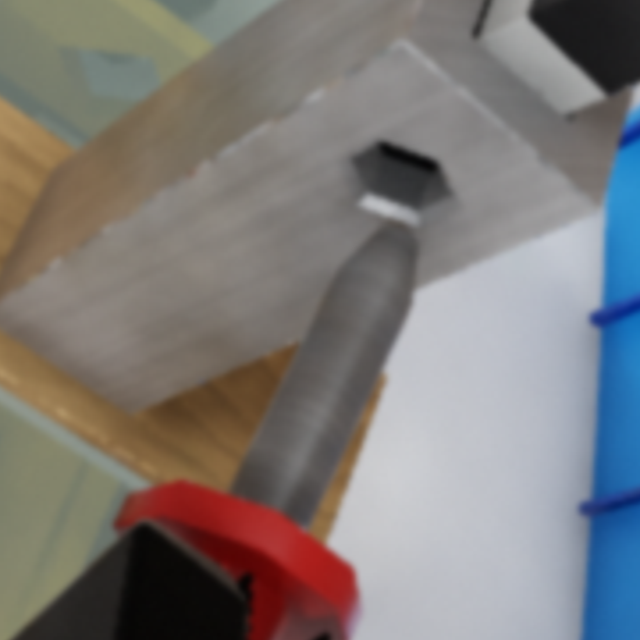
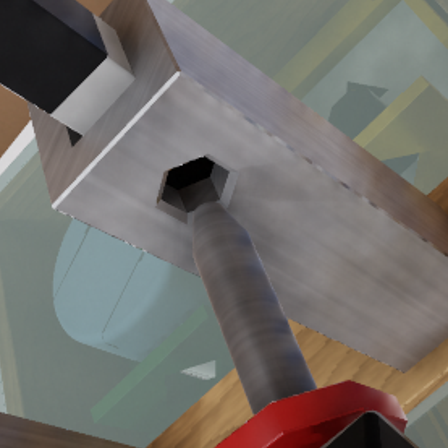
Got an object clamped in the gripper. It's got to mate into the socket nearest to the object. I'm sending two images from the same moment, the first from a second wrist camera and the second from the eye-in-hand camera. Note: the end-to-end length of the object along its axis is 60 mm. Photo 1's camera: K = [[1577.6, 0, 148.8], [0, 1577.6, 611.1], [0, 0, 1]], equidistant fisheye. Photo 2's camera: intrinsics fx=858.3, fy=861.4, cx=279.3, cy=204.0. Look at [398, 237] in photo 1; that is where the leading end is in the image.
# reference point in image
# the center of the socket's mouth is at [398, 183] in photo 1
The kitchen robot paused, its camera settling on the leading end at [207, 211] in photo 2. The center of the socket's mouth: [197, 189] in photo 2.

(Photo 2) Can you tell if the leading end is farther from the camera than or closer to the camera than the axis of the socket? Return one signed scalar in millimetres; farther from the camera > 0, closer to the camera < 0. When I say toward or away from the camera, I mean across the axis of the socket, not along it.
-1.6
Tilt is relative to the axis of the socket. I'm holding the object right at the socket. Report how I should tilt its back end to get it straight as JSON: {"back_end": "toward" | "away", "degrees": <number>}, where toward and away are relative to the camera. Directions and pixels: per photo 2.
{"back_end": "toward", "degrees": 5}
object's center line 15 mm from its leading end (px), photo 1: [319, 402]
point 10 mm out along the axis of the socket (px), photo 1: [359, 286]
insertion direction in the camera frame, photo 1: [0.36, -0.87, 0.33]
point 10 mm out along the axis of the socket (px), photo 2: [223, 252]
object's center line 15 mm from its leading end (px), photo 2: [254, 326]
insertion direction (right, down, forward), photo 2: [-0.34, -0.65, 0.68]
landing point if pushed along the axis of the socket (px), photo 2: [193, 179]
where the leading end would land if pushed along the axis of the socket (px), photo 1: [418, 184]
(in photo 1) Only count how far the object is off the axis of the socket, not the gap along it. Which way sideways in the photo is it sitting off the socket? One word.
right
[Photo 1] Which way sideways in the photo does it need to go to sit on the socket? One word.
left
